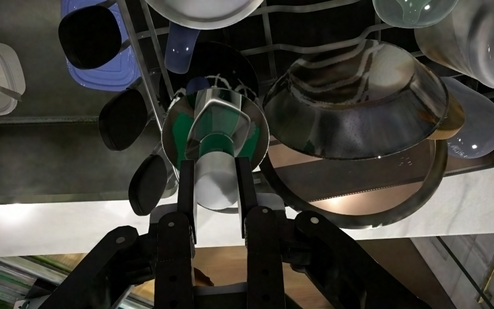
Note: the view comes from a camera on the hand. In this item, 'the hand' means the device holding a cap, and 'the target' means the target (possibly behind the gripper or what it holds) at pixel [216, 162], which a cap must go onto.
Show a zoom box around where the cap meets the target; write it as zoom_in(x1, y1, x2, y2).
zoom_in(180, 110, 280, 210)
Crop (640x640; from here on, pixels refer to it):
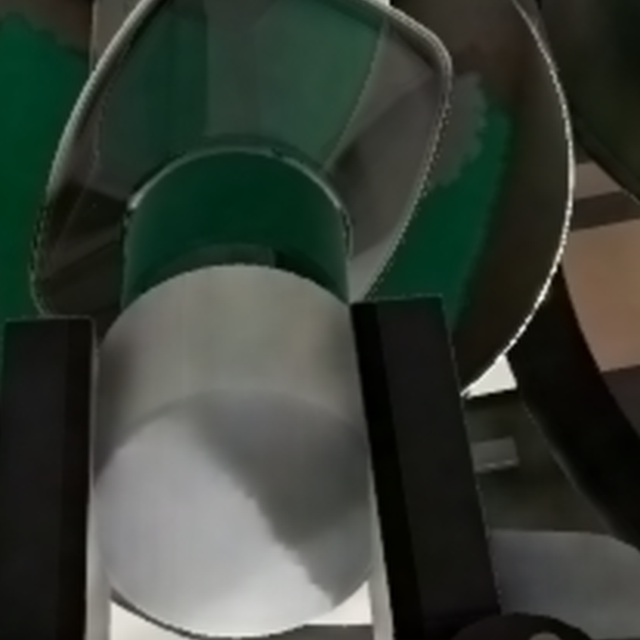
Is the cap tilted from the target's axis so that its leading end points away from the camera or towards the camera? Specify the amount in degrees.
towards, 1°
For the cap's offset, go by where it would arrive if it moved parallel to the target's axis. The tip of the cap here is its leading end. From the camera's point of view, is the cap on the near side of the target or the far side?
The near side.
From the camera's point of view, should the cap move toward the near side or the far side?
Toward the far side.
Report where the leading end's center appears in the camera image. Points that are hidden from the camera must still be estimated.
(237, 388)
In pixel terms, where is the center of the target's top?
(235, 336)
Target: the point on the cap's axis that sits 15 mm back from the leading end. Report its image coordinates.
(239, 496)
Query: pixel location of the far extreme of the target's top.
(236, 434)
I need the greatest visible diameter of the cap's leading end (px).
289 px
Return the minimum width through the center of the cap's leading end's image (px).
240 px
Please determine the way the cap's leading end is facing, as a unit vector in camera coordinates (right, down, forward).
[-0.08, -0.51, 0.86]
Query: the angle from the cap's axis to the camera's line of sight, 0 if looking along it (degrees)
33°
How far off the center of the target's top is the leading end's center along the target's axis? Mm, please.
13.7 mm
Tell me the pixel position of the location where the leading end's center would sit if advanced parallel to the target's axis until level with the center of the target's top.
(237, 303)
